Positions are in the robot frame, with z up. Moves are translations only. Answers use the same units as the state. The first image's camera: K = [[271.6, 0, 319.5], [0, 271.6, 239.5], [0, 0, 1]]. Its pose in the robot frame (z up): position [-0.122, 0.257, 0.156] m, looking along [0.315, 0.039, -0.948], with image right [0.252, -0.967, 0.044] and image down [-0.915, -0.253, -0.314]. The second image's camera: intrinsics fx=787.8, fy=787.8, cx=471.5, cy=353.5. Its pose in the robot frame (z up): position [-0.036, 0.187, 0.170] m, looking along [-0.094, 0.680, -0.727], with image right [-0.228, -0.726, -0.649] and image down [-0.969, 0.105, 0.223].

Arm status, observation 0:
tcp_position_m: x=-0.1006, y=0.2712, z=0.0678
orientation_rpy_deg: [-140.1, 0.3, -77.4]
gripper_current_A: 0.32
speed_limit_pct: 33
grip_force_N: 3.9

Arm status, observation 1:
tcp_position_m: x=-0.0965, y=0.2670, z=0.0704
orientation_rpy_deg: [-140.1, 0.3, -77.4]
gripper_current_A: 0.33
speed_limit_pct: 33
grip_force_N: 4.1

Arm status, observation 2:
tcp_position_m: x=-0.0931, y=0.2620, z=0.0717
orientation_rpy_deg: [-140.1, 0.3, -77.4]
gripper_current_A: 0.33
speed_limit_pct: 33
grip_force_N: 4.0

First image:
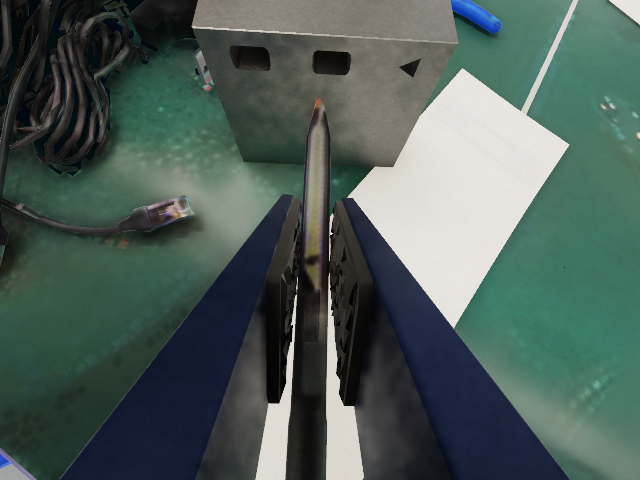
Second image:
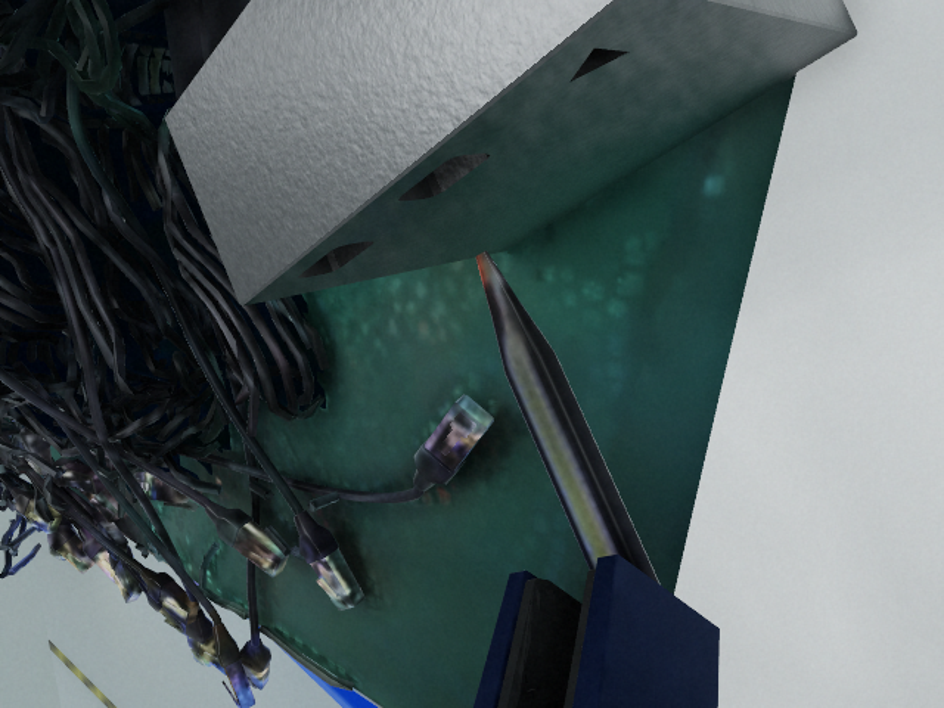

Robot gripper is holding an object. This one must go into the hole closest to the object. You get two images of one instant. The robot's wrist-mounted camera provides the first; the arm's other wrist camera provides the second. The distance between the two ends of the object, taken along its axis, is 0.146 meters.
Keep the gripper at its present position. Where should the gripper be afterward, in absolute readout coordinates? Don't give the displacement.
x=-0.0931, y=0.2620, z=0.0717
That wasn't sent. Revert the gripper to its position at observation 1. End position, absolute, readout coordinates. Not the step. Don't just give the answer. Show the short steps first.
Now at x=-0.0931, y=0.2620, z=0.0717
Move by x=-0.0034, y=0.0050, z=-0.0013
x: -0.0931 - 0.0034 = -0.0965
y: 0.2620 + 0.0050 = 0.2670
z: 0.0717 - 0.0013 = 0.0704
Answer: x=-0.0965, y=0.2670, z=0.0704
